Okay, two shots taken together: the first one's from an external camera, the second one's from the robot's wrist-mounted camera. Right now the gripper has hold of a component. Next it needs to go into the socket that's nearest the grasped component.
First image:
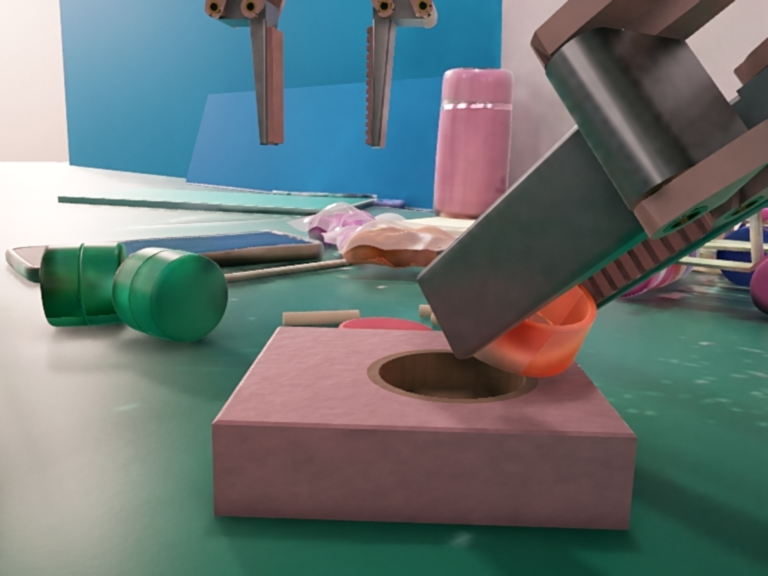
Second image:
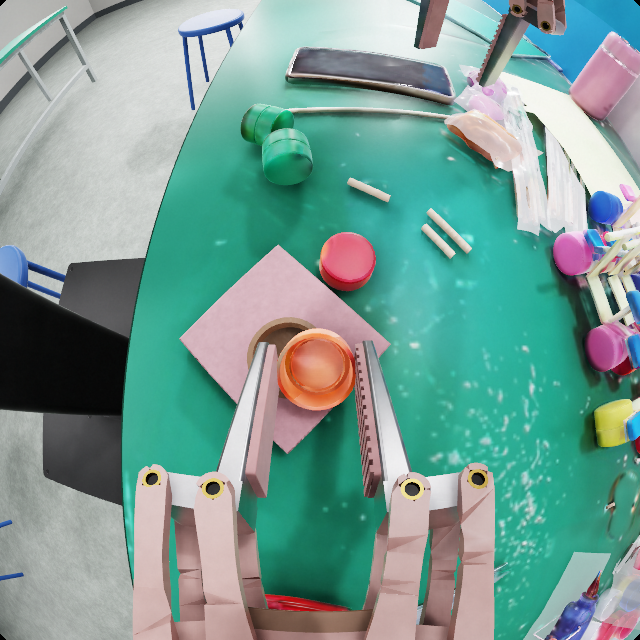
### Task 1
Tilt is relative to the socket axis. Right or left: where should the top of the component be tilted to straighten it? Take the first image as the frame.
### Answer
left
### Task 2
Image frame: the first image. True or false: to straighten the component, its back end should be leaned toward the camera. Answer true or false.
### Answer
false
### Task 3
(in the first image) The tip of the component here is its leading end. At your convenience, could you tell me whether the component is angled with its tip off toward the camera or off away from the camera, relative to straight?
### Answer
Away
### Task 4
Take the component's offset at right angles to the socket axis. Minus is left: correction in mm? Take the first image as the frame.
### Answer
-12 mm
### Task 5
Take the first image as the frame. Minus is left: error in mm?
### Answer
12 mm
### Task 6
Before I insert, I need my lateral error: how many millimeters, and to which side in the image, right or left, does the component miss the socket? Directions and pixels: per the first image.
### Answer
12 mm, right
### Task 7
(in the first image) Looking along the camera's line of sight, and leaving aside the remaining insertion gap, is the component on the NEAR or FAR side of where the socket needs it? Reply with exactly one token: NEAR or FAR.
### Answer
FAR
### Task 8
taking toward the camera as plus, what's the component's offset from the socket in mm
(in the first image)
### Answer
-8 mm
